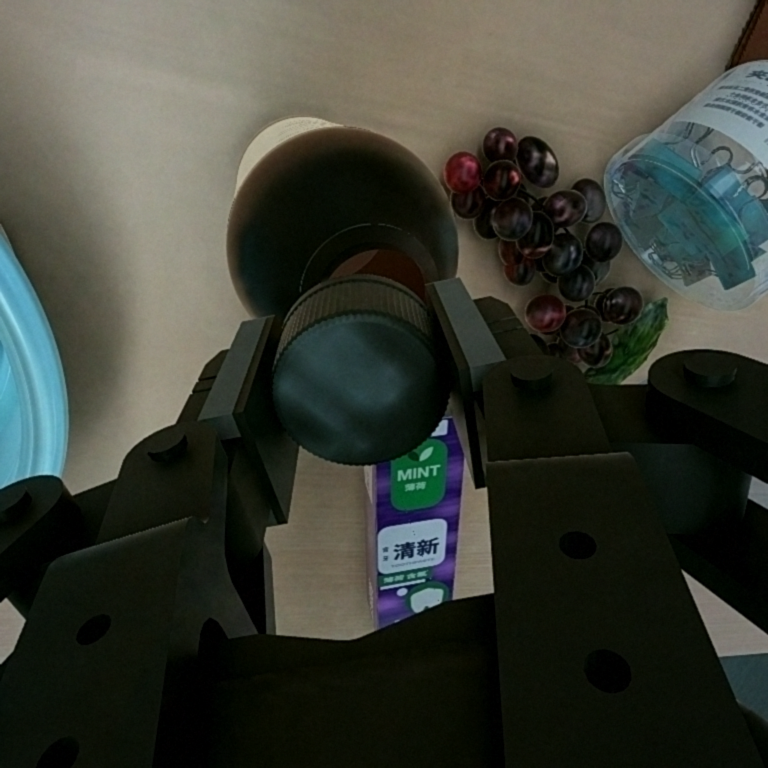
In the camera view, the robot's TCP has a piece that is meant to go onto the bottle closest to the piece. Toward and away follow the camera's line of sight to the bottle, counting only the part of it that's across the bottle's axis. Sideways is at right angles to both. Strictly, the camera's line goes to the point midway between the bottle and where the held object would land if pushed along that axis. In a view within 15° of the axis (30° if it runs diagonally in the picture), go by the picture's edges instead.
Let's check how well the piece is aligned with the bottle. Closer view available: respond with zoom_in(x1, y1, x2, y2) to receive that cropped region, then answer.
zoom_in(210, 130, 540, 460)
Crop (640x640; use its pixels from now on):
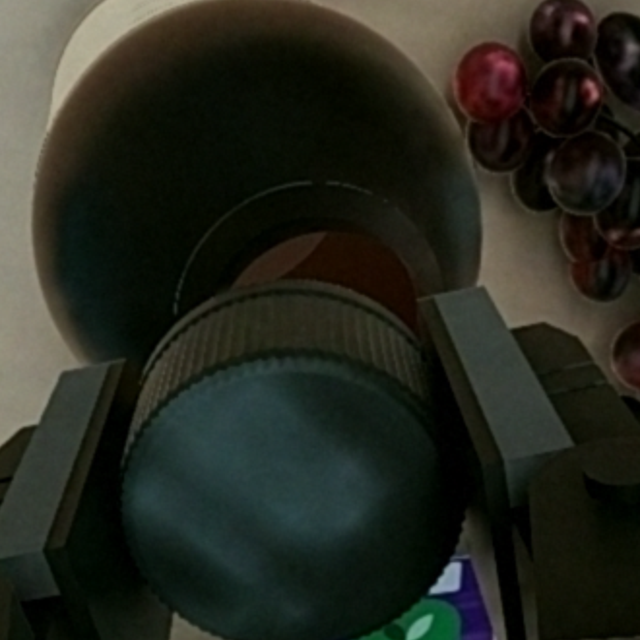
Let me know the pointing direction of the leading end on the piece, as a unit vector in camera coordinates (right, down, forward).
[-0.05, -0.49, 0.87]
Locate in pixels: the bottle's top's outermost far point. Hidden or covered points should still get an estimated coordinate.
(369, 432)
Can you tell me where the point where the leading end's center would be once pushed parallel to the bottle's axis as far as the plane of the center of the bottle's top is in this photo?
(259, 355)
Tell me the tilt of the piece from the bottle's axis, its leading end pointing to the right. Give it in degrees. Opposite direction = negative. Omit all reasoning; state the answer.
+9.5
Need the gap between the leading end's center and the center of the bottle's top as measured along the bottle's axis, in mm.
20.7 mm
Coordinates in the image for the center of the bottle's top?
(314, 324)
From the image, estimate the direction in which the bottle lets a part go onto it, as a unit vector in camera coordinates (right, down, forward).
[-0.22, -0.46, 0.86]
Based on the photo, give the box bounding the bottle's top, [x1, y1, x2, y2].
[175, 184, 445, 446]
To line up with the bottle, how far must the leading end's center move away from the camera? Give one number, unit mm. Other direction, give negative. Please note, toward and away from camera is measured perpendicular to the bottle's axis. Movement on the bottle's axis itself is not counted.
-0.3
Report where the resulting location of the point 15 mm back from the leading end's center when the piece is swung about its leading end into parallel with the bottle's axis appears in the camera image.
(323, 500)
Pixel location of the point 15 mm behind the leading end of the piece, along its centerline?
(292, 504)
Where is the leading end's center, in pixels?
(291, 429)
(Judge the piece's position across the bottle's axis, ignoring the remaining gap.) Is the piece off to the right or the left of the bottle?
It's off to the left.
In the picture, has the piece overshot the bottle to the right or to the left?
It has overshot to the left.
